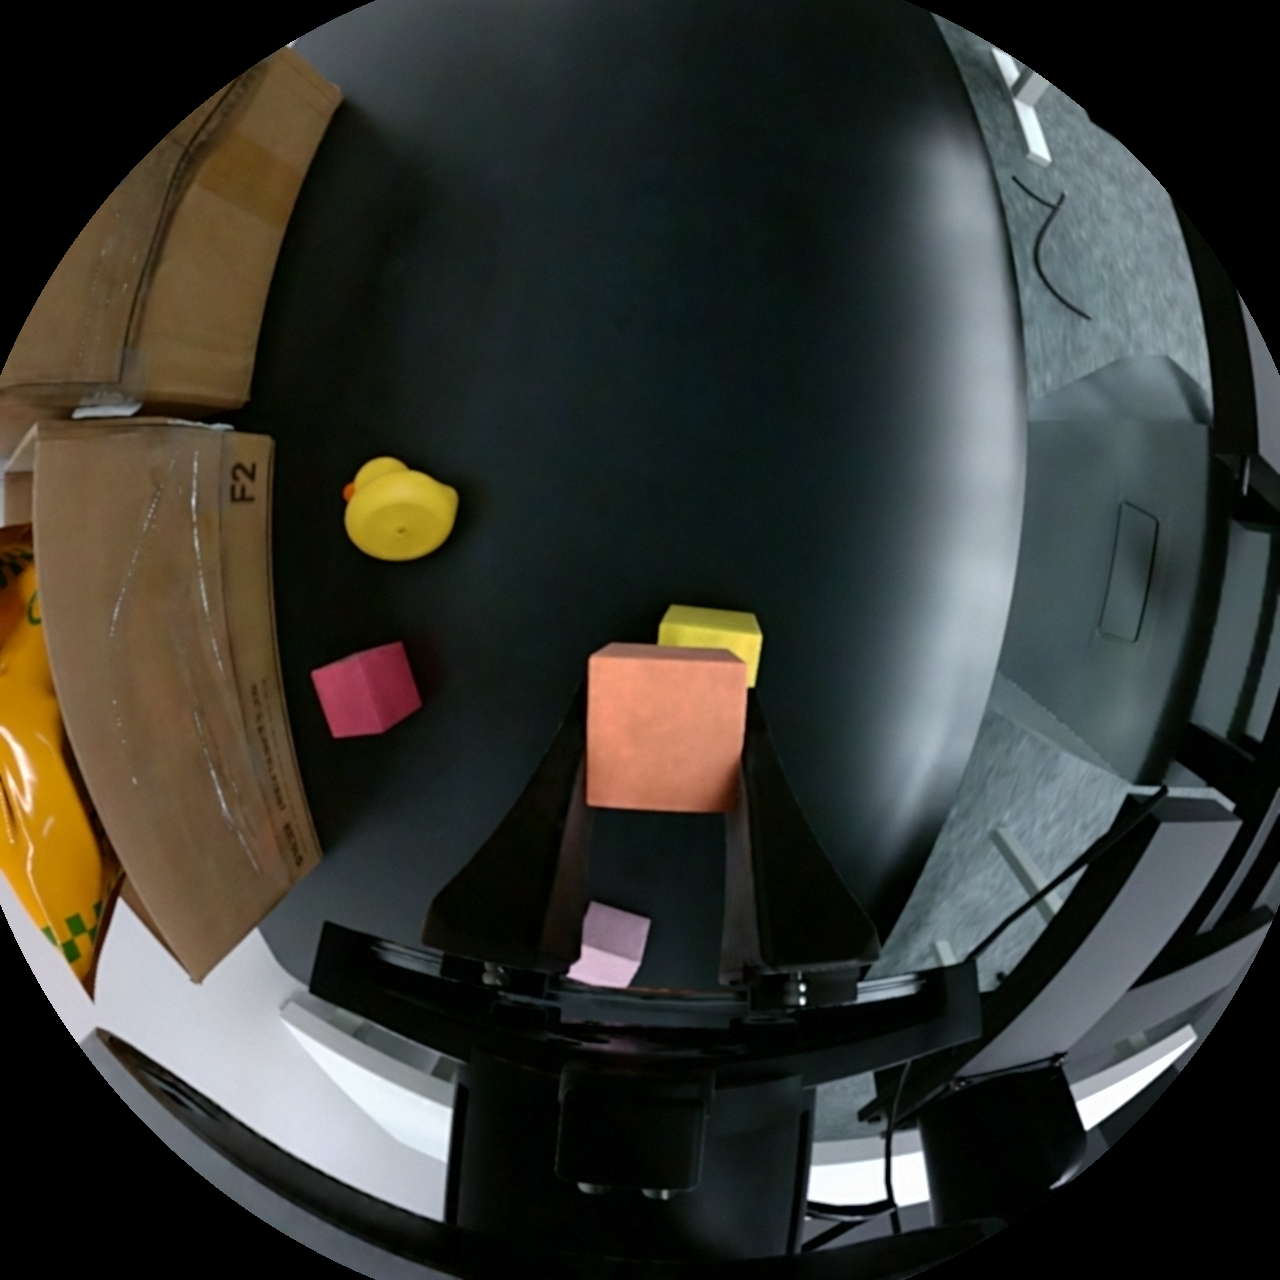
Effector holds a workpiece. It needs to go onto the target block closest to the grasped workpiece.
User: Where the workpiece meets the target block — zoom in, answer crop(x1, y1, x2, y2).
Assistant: crop(550, 550, 870, 870)
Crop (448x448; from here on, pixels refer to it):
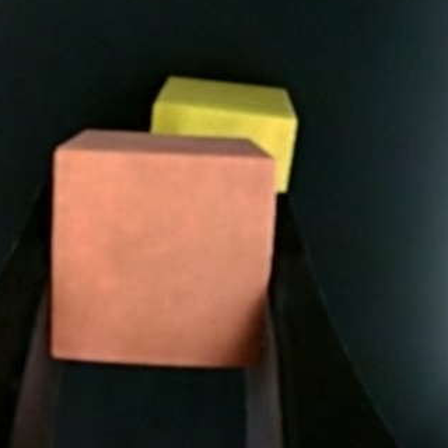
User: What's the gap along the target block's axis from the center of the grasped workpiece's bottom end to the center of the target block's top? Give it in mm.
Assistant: 26.6 mm
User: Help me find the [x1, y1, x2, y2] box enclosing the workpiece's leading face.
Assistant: [78, 129, 251, 300]
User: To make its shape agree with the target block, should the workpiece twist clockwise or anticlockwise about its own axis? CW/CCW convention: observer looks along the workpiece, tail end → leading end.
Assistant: clockwise
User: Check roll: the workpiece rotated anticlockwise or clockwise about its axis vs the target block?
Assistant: anticlockwise
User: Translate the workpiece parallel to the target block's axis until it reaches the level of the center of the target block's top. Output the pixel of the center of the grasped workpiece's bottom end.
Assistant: (175, 177)
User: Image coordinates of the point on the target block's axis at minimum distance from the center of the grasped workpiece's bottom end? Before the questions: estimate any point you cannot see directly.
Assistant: (211, 219)
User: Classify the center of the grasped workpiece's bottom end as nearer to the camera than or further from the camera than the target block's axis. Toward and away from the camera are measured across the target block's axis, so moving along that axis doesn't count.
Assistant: further
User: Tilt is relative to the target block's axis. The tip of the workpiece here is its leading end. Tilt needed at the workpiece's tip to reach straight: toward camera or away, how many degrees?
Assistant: Toward, 11°
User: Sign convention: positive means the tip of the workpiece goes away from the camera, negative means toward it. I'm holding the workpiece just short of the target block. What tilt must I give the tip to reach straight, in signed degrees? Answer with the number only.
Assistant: -11
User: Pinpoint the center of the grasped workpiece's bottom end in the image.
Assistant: (163, 217)
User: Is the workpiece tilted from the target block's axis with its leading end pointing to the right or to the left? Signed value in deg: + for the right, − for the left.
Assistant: -4
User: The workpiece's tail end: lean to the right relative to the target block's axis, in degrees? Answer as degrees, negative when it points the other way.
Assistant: 4
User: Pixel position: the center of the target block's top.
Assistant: (215, 178)
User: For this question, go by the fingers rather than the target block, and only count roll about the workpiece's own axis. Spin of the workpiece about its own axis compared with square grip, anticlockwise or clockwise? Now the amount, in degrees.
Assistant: 0 deg
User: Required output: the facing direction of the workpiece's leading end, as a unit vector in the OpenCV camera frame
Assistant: [0.06, -0.08, 1.00]
